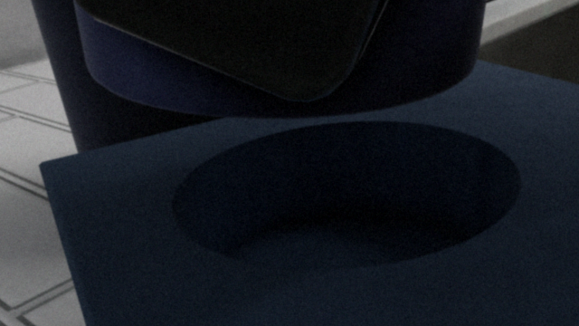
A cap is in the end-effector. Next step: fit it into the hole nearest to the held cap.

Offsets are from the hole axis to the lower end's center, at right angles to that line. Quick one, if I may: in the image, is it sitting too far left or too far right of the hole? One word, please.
left
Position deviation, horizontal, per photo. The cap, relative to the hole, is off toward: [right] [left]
Left
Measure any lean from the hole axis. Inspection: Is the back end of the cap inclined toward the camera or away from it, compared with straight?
The back end is inclined 2° toward the camera.
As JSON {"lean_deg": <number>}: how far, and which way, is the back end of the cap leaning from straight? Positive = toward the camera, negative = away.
{"lean_deg": 2}
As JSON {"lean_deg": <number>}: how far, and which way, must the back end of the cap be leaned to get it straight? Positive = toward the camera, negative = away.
{"lean_deg": -2}
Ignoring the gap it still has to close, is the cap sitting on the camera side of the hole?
Yes
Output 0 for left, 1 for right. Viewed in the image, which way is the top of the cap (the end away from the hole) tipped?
1
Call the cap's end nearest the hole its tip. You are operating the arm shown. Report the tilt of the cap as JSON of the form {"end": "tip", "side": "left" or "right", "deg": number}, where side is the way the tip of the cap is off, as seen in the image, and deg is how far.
{"end": "tip", "side": "left", "deg": 5}
